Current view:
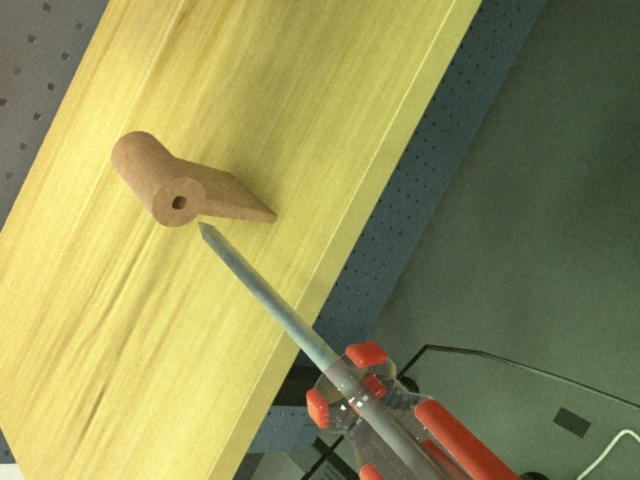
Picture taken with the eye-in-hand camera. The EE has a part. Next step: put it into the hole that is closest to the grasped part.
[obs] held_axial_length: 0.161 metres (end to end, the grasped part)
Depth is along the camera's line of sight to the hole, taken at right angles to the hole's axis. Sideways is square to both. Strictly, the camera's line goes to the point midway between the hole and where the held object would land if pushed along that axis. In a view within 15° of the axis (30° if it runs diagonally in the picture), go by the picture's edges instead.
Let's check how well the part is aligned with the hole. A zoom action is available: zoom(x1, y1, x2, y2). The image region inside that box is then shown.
zoom(140, 180, 250, 290)
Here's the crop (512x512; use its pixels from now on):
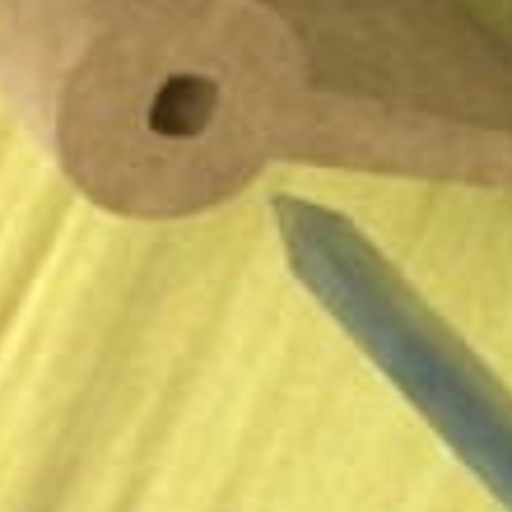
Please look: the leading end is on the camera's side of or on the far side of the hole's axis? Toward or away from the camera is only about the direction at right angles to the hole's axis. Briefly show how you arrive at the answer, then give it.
Leading end at (278, 200), hole at (184, 106)
Gap along the axis ≈ 18.9 mm
Pushed straight in, it lands at (171, 81)
Its miss has a component of 26.8 px towards the camera
Scale that way ≈ 10.2 px/mm
Offset = 26.8 / 10.2 = 2.6 mm
Answer: Camera's side
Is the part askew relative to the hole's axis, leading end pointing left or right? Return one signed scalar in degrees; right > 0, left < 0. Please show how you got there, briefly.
Leading end at (278, 200)
30 mm back along its center line: (482, 420)
If it were straight, that would be at (478, 422)
The difference has a component of 3.7 px right
At about 15.1 px/mm, that's 3.7 / 15.1 = 0.2 mm
Its tail end leans asin(0.2 / 30) = 0° that way
Answer: 0
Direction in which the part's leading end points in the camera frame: [-0.59, -0.51, 0.63]
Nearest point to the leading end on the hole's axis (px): (290, 225)
